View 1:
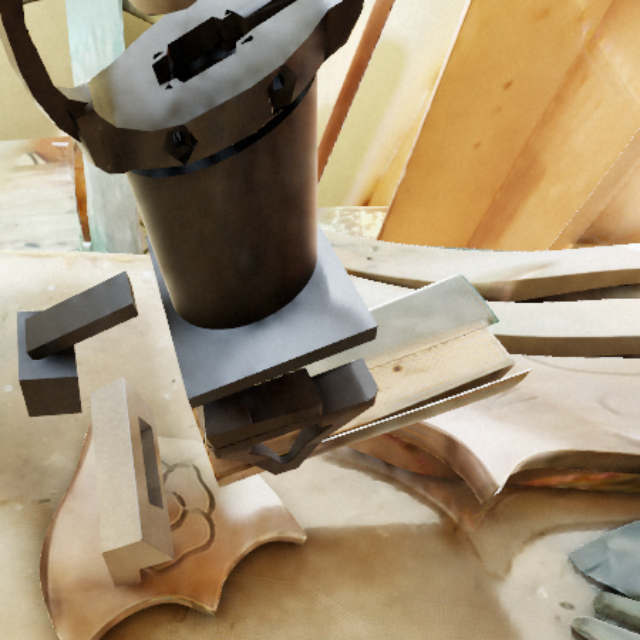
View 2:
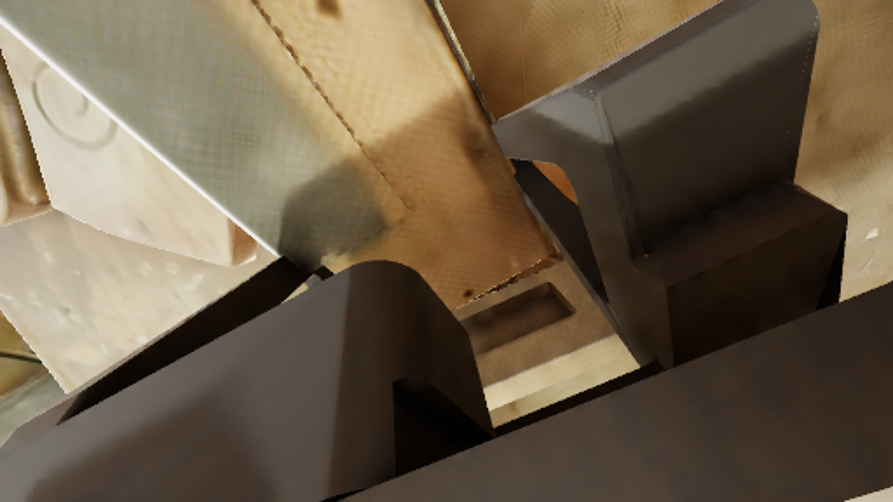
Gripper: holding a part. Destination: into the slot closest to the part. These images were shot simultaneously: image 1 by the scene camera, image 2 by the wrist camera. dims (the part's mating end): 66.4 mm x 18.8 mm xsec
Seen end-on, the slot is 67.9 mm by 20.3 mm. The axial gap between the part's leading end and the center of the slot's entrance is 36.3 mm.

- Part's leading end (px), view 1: (202, 440)
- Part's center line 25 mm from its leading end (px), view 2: (434, 239)
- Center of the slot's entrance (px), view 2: (496, 325)

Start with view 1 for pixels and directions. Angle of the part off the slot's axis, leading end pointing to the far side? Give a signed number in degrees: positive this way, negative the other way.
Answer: -12

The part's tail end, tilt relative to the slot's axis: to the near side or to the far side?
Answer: Far side
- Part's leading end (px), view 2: (469, 283)

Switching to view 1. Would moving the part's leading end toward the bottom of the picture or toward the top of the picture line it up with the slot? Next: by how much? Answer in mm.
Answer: 0 mm
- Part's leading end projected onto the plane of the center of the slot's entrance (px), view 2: (496, 325)
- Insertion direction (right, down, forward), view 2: [0.38, 0.59, 0.71]
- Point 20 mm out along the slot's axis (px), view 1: (178, 450)
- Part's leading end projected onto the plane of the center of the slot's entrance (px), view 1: (150, 461)

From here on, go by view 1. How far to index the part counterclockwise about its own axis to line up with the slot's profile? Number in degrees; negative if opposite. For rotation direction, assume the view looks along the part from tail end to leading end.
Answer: -1
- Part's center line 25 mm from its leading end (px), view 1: (242, 425)
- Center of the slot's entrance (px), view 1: (150, 462)
